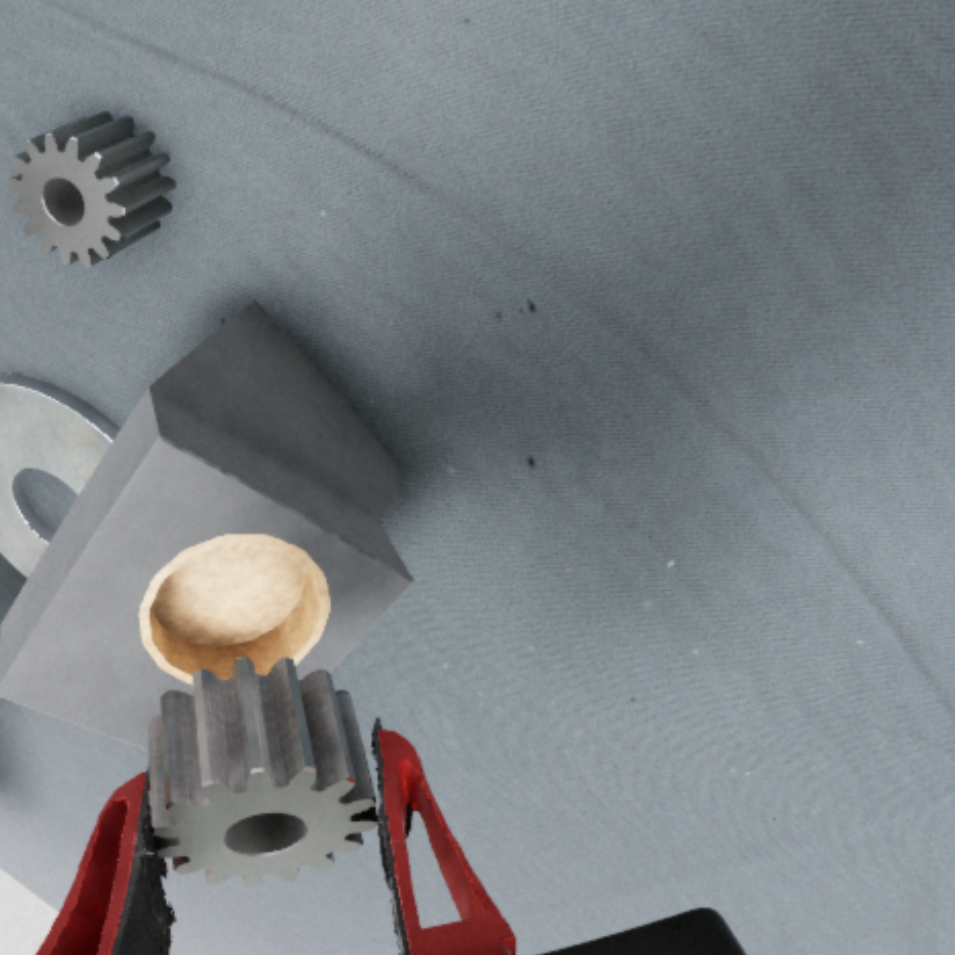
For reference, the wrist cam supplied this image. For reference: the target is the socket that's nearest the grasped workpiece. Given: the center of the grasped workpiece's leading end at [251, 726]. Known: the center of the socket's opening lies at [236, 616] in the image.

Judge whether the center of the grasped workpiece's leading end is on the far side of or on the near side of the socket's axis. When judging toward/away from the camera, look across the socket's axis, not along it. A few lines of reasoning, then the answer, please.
Leading end at [251, 726], socket at [236, 616]
Gap along the axis ≈ 45.3 mm
Pushed straight in, it lands at [218, 596]
Its miss has a component of 24.5 px to the near side
Scale that way ≈ 3.15 px/mm
Offset = 24.5 / 3.15 = 7.8 mm
Answer: Near side

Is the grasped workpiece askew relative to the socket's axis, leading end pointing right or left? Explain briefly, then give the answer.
Leading end at [251, 726]
20 mm back along its center line: [262, 809]
If it were straight, that would be at [269, 803]
The difference has a component of 9.0 px left
At about 5.35 px/mm, that's 9.0 / 5.35 = 1.7 mm
Its tail end leans asin(1.7 / 20) = 5° that way, so its leading end points right
Answer: Right

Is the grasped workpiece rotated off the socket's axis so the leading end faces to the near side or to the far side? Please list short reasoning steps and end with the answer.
Leading end at [251, 726]
20 mm back along its center line: [262, 809]
If it were straight, that would be at [269, 803]
The difference has a component of 5.4 px to the far side
At about 3.21 px/mm, that's 5.4 / 3.21 = 1.7 mm
Its tail end leans asin(1.7 / 20) = 5° that way, so its leading end points to the near side
Answer: Near side
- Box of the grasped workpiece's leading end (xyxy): [147, 655, 352, 785]
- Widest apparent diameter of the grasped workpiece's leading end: 206 px
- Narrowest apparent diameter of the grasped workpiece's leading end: 128 px
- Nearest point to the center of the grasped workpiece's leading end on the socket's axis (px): [271, 747]
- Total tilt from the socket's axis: 7 degrees
